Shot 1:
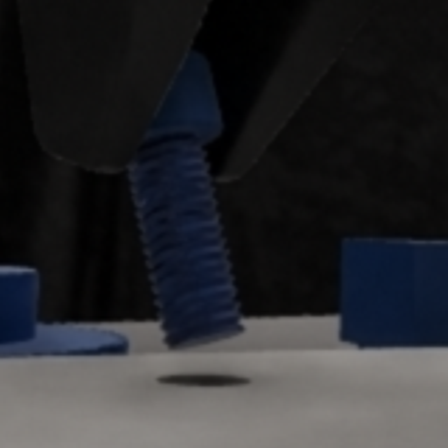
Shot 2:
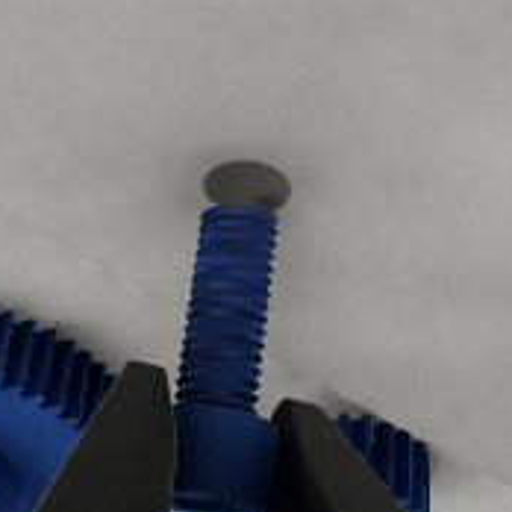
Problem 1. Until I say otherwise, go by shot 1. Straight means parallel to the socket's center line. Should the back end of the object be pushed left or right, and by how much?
Right, 14°
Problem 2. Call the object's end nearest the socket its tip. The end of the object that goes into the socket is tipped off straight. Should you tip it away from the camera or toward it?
away
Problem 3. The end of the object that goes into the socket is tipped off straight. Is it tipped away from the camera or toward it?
toward
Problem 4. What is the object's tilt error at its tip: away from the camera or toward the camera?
The tip is off by 11° toward the camera.
